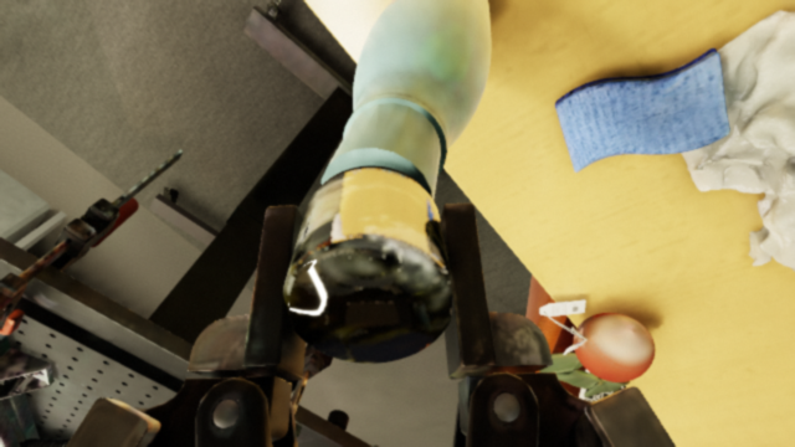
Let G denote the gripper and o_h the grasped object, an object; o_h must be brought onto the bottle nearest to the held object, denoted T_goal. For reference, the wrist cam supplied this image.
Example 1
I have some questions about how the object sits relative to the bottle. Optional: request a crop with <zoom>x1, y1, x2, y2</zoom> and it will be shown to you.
<zoom>230, 80, 540, 390</zoom>
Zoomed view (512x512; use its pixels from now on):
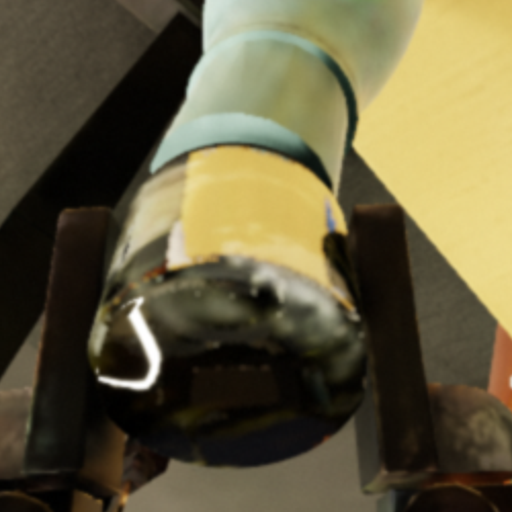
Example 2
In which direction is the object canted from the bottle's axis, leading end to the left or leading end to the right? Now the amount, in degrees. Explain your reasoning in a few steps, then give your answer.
Leading end at (235, 237)
30 mm back along its center line: (234, 364)
If it were straight, that would be at (188, 370)
The difference has a component of 40.8 px to the right
At about 7.43 px/mm, that's 40.8 / 7.43 = 5.5 mm
Its rear end leans asin(5.5 / 30) = 11° that way, so its leading end points to the left
Answer: 11° left
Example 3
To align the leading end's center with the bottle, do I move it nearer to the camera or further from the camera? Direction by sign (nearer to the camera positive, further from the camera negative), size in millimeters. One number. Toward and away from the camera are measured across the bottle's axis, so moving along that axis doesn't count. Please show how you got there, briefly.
Leading end at (235, 237), bottle at (240, 198)
Gap along the axis ≈ 3.8 mm
Pushed straight on, it lands at (240, 224)
Its miss has a component of 24.7 px further from the camera
Scale that way ≈ 4.61 px/mm
Offset = 24.7 / 4.61 = 5.4 mm
Answer: 5.4
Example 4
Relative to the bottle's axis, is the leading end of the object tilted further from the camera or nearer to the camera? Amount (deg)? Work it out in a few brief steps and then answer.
If it were straight, the object would be seen about 40° from end-on
It's seen about 34° from end-on
Its rear end leans 40 - 34 = 6° nearer to the camera, so its leading end points further from the camera
Answer: 6° further
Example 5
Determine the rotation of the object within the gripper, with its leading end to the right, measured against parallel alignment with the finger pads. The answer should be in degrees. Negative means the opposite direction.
-2
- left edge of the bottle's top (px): (150, 165)
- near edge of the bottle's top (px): (269, 119)
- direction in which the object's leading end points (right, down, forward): [-0.05, -0.56, 0.83]
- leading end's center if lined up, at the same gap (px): (236, 211)
